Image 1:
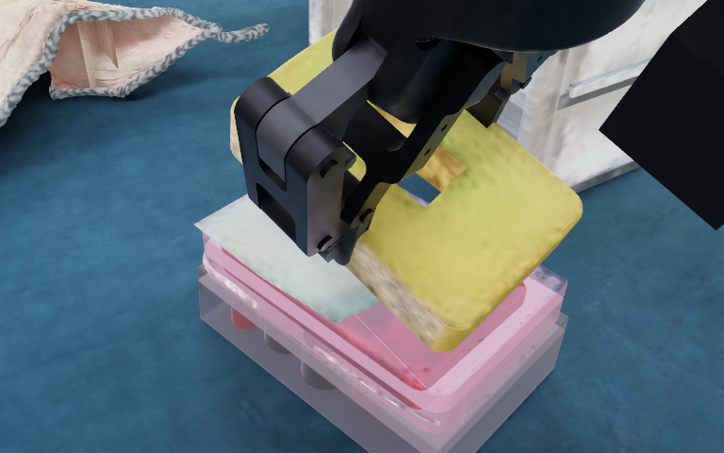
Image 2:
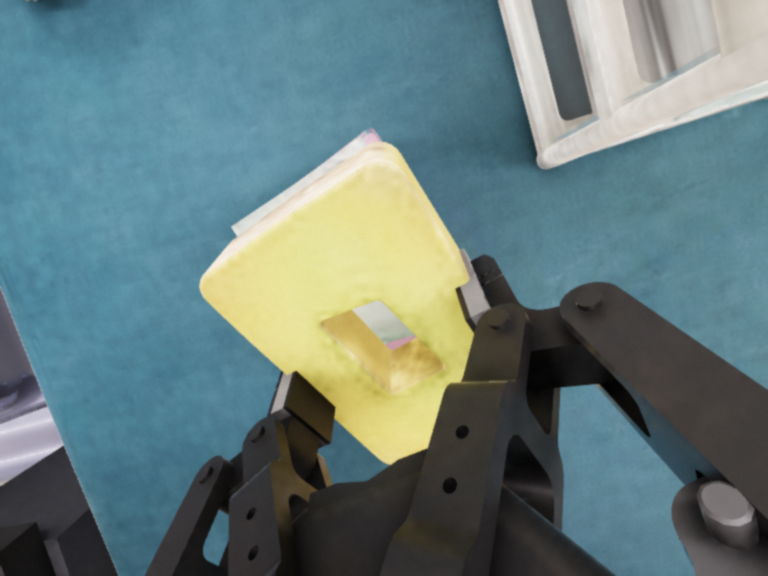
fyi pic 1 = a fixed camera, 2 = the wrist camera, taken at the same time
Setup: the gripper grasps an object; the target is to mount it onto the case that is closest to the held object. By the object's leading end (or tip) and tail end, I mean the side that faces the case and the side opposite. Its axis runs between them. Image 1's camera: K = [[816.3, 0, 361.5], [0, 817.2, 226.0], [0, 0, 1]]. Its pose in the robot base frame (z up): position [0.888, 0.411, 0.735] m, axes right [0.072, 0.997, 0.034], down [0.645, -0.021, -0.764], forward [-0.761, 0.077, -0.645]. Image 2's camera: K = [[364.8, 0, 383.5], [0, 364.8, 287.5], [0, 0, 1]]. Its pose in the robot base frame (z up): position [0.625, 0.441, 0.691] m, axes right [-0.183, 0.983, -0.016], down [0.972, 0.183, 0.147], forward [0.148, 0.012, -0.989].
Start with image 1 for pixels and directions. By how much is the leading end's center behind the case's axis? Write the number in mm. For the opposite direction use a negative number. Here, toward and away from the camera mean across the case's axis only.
0.5
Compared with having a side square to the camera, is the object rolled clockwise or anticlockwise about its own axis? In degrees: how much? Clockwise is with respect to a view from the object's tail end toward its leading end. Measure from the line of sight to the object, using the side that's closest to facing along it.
Clockwise, 25.4 degrees
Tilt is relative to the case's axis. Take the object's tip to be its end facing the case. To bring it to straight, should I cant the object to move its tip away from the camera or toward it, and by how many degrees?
Tip toward the camera, 22.4°
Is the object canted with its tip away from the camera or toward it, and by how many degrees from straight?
Tip away from the camera, 22.4°
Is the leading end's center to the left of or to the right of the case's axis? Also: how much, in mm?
Right, 6.0 mm
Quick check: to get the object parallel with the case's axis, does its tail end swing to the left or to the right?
Left
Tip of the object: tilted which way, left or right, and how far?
8.2° to the left
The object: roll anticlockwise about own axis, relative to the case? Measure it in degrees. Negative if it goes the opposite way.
-0.5
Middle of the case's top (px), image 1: [374, 251]
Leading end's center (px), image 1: [394, 192]
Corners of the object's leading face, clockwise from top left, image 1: [219, 146], [355, 49], [566, 237], [441, 363]
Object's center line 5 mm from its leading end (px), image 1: [396, 185]
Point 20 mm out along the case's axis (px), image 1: [376, 211]
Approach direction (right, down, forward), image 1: [-0.03, 0.76, 0.64]
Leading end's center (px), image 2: [388, 311]
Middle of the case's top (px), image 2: [376, 295]
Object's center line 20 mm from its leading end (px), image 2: [389, 346]
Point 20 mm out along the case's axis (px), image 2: [374, 303]
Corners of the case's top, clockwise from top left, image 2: [225, 227], [371, 124], [520, 359], [379, 444]
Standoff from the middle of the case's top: 29.3 mm
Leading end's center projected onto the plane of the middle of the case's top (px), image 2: [388, 298]
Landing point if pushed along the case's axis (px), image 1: [389, 252]
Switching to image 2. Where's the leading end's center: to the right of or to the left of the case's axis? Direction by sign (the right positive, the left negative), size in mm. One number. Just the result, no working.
5.9
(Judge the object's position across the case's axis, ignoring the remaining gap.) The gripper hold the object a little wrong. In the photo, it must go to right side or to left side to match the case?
Left side
